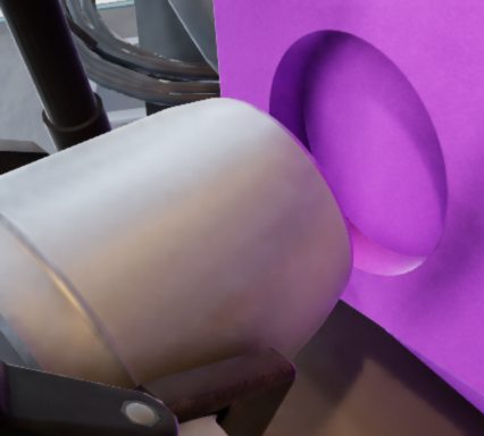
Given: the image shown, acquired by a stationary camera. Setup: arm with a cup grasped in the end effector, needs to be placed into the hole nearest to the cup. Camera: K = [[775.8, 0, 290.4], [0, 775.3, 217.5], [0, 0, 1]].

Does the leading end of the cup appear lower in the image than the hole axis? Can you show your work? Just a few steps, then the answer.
Leading end at [266, 203], hole at [348, 157]
Gap along the axis ≈ 26.7 mm
Pushed straight in, it lands at [347, 167]
Its miss has a component of 8.7 px down in the image
Scale that way ≈ 3.88 px/mm
Offset = 8.7 / 3.88 = 2.2 mm
Answer: yes

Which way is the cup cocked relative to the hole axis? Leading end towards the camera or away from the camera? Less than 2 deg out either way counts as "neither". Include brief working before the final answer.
If it were straight, the cup would be seen about 59° from end-on
It's seen about 59° from end-on
Its rear end leans 59 - 59 = 0°
Answer: neither

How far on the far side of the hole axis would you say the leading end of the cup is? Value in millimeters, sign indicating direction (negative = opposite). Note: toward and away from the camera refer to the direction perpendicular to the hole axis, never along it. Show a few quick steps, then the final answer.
Leading end at [266, 203], hole at [348, 157]
Gap along the axis ≈ 26.7 mm
Pushed straight in, it lands at [347, 167]
Its miss has a component of 4.7 px away from the camera
Scale that way ≈ 2.37 px/mm
Offset = 4.7 / 2.37 = 2.0 mm
Answer: 2.0

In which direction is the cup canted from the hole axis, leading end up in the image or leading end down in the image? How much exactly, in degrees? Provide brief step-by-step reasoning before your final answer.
Leading end at [266, 203]
50 mm back along its center line: [95, 322]
If it were straight, that would be at [75, 286]
The difference has a component of 41.0 px down in the image
At about 4.84 px/mm, that's 41.0 / 4.84 = 8.5 mm
Its rear end leans asin(8.5 / 50) = 10° that way, so its leading end points up in the image
Answer: 10 deg up
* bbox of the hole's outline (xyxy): [269, 29, 446, 275]
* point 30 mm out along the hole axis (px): [255, 197]
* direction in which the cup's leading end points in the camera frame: [0.69, -0.50, 0.52]
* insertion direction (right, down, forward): [0.77, -0.35, 0.53]
